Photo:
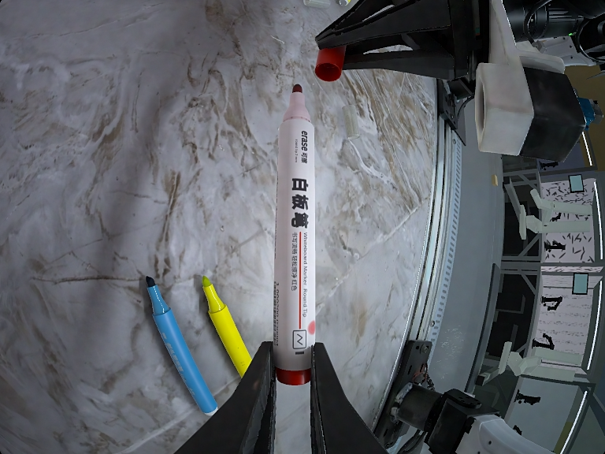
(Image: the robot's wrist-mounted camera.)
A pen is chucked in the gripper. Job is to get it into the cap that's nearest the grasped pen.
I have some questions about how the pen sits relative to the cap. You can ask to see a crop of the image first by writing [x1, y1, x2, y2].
[210, 0, 350, 140]
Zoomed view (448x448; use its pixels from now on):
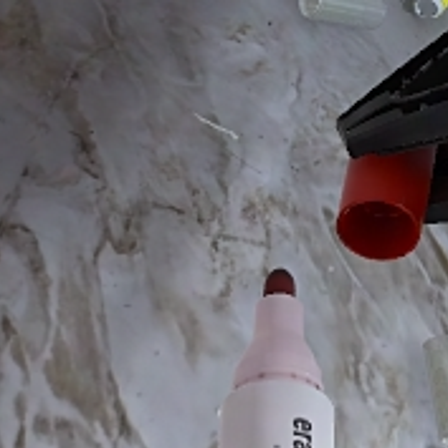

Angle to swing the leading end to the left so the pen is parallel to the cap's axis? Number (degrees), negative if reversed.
-10

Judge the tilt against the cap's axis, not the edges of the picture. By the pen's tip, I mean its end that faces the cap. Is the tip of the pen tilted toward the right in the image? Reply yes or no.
no

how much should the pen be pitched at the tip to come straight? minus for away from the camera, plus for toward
-5°

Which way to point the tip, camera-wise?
Away from the camera.

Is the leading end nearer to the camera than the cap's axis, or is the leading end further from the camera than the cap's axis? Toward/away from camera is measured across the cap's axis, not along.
Nearer

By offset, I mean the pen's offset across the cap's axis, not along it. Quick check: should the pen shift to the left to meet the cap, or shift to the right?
It should shift to the right.

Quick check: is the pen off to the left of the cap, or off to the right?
It's off to the left.
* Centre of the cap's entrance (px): (378, 230)
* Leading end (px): (280, 270)
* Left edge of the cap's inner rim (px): (341, 222)
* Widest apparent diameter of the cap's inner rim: 75 px
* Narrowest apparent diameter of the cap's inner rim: 54 px
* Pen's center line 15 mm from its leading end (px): (278, 344)
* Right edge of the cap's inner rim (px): (414, 239)
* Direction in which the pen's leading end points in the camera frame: [0.01, -0.98, 0.18]
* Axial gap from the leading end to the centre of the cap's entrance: 26.2 mm
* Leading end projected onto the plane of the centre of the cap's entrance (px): (306, 176)
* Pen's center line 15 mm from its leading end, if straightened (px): (261, 337)
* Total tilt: 11°
